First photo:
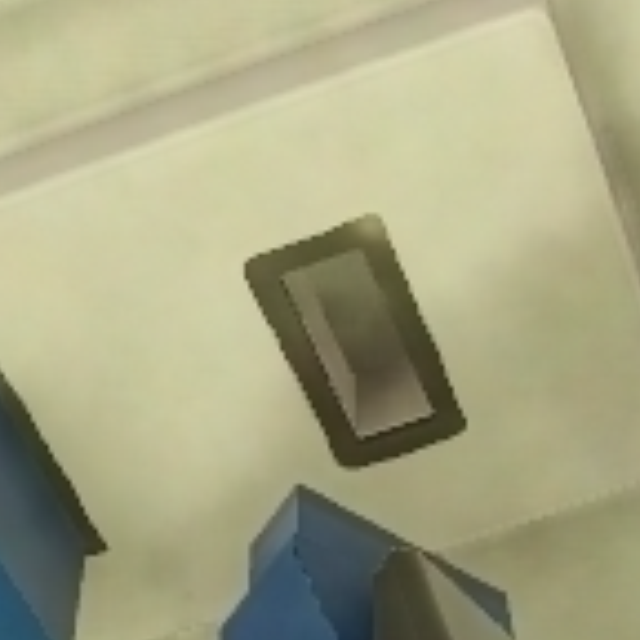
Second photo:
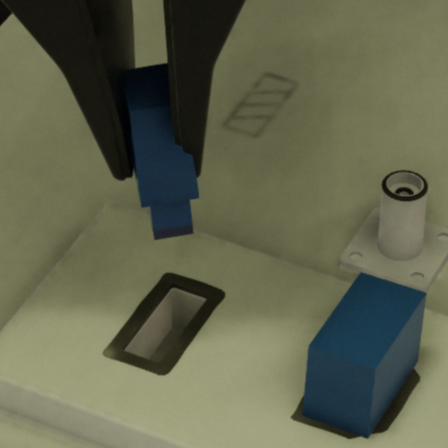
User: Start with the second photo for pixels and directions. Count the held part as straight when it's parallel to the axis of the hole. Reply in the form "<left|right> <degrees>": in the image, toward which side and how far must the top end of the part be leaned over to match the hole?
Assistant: right 5

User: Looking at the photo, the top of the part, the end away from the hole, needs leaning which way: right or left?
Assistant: right

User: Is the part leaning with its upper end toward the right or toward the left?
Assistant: Its upper end is leaning toward the left.

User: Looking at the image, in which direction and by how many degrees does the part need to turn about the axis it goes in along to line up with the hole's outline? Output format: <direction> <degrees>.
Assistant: clockwise 36

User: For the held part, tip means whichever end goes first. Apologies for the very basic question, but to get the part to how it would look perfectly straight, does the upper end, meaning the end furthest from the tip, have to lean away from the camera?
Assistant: Yes

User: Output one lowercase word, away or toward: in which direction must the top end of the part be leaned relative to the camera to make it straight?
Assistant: away
